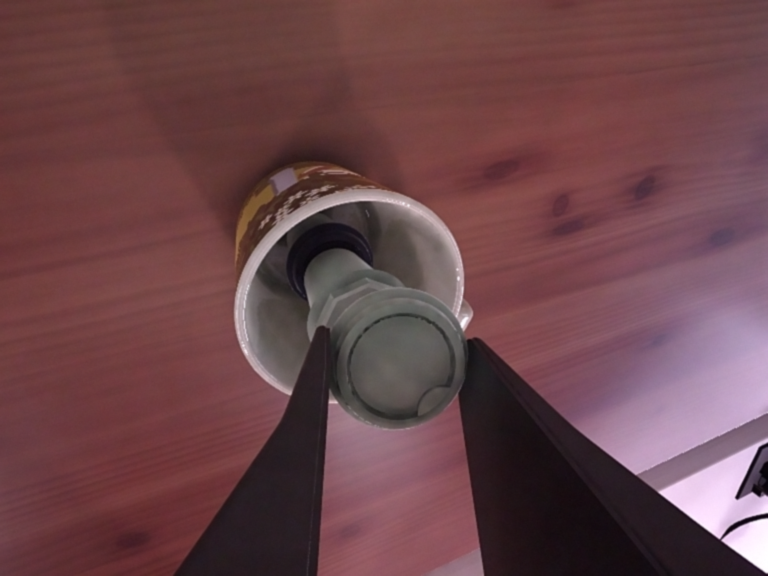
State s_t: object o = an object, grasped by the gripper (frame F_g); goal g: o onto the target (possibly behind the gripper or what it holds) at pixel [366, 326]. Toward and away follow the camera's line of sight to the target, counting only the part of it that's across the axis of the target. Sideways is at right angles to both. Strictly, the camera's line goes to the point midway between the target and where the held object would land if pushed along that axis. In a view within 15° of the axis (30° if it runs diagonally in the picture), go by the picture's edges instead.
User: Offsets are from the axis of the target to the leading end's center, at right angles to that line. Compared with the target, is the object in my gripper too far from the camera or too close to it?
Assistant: It's too close to the camera.
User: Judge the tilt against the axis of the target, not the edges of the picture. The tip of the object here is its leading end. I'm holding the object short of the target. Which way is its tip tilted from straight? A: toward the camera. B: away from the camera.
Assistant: B
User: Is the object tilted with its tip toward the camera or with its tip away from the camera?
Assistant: It's tilted 22° with its tip away from the camera.
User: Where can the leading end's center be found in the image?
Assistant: x=396, y=358
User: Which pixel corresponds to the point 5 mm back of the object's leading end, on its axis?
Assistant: x=400, y=364
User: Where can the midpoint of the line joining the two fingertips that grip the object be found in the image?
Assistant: x=393, y=339
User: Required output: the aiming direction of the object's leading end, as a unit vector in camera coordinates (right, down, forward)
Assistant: [-0.15, -0.15, 0.98]
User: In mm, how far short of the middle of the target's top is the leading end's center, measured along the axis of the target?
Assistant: 30 mm
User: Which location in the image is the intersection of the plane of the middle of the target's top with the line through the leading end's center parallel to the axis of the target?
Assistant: x=360, y=303
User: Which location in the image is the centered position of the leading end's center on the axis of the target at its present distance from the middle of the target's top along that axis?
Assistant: x=402, y=384
